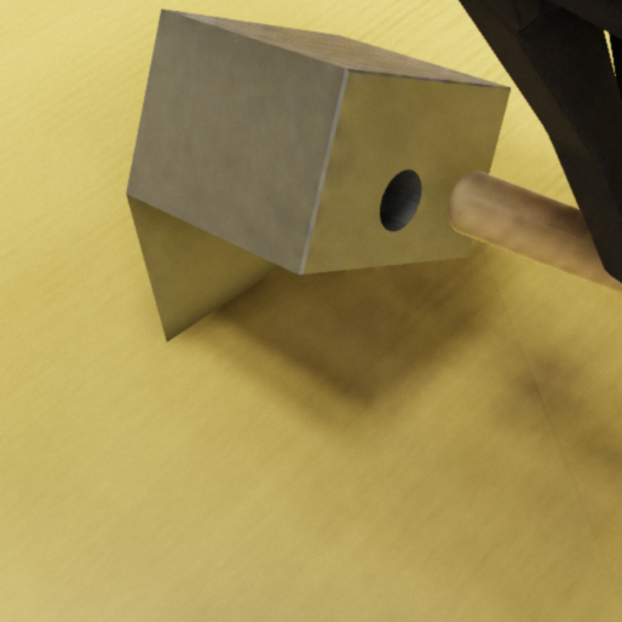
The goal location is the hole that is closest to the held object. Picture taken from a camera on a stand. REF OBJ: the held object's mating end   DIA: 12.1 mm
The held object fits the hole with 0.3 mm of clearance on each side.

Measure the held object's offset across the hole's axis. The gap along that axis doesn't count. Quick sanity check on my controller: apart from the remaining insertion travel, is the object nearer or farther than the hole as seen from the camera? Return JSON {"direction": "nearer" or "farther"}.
{"direction": "nearer"}
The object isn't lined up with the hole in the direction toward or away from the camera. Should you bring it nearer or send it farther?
Farther
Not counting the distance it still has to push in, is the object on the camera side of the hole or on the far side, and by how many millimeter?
On the camera side, 2 mm.
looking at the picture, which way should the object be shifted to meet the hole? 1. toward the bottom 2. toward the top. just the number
1
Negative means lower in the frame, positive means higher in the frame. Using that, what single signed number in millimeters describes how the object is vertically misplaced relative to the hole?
+5 mm
